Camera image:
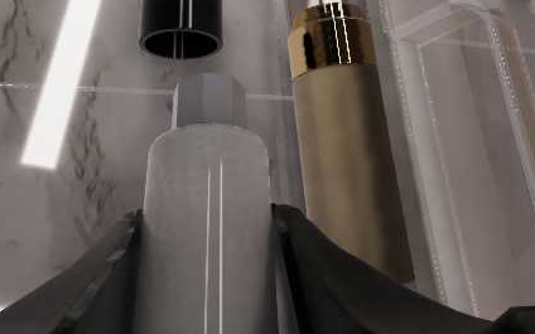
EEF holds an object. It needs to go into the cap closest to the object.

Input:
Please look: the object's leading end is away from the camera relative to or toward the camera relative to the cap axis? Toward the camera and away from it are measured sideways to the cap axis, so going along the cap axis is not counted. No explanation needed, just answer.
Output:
Toward
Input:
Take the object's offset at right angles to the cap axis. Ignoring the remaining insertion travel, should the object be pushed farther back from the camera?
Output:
Yes.
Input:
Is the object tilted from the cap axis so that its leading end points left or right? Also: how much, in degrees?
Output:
1° right
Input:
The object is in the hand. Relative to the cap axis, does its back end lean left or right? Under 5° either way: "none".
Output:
none
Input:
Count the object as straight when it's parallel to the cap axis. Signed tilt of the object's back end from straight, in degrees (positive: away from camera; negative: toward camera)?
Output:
-15°
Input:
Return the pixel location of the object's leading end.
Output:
(209, 92)
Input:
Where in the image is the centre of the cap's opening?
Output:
(181, 45)
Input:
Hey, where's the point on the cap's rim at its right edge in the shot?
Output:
(217, 45)
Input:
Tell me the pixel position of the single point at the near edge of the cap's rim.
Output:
(180, 30)
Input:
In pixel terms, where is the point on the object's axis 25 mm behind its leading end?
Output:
(208, 167)
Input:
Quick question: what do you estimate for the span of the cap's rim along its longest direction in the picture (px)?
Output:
73
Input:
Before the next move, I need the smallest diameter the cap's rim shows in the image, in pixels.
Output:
28
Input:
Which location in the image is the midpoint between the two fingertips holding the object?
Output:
(205, 205)
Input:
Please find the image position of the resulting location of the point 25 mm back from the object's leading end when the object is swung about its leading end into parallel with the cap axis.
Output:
(209, 173)
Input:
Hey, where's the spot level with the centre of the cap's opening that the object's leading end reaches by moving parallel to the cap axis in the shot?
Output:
(209, 40)
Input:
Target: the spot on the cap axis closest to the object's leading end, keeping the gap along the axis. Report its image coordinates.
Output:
(180, 96)
